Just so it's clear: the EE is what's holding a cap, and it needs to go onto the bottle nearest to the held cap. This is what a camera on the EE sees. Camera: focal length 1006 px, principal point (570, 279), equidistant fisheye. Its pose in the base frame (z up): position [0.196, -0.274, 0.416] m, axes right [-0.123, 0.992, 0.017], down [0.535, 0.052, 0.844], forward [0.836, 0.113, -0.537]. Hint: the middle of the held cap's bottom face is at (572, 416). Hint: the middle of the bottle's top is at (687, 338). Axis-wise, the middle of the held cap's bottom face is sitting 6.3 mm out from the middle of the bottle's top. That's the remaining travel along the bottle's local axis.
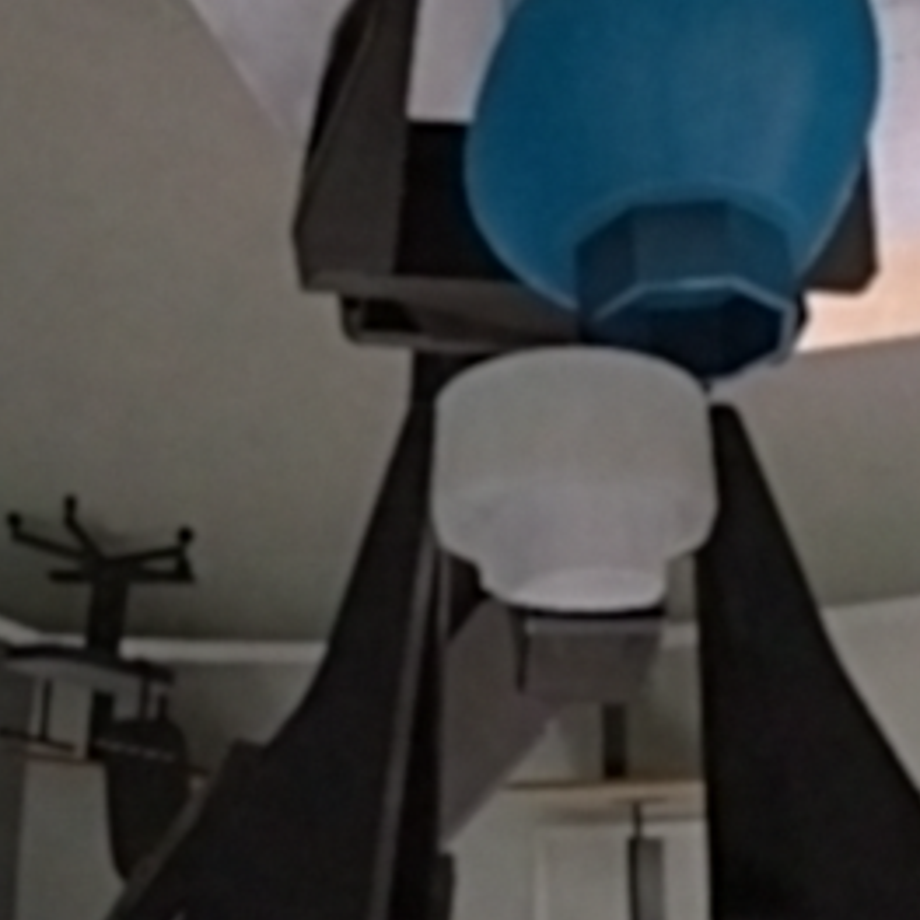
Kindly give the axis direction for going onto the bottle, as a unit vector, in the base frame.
[0.00, 0.00, -1.00]
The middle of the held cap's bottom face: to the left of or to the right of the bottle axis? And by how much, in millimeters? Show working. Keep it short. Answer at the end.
Leading end at (572, 416), bottle at (687, 338)
Gap along the axis ≈ 6.3 mm
Pushed straight on, it lands at (571, 369)
Its miss has a component of 118.3 px to the left
Scale that way ≈ 8.54 px/mm
Offset = 118.3 / 8.54 = 13.9 mm
Answer: 13.9 mm left
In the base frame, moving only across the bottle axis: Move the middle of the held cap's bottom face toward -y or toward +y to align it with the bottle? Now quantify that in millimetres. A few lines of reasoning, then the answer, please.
Move to the right ≈ 13.9 mm, along [-0.20, 0.98, 0.00]
Move away from the viewer ≈ -6.0 mm, along [0.98, 0.20, 0.00]
y: 13.9 × 0.98 + -6.0 × 0.2 = 12.4 mm
Answer: 12.4 mm +y
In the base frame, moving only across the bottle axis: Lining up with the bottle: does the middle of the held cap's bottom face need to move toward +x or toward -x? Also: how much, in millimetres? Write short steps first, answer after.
Move to the right ≈ 13.9 mm, along [-0.20, 0.98, 0.00]
Move away from the viewer ≈ -6.0 mm, along [0.98, 0.20, 0.00]
x: 13.9 × -0.2 + -6.0 × 0.98 = -8.7 mm
Answer: 8.7 mm -x
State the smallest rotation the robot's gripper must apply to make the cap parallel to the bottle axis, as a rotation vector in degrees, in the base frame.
[0, 1, 0]
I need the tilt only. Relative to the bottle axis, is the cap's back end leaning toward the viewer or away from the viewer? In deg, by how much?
1 deg toward
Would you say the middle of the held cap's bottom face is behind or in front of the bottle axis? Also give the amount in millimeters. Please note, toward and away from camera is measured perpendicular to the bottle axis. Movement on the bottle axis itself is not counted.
6.0 mm behind
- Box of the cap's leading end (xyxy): [436, 349, 706, 469]
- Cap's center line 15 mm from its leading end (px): (574, 537)
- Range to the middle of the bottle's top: 11.6 cm
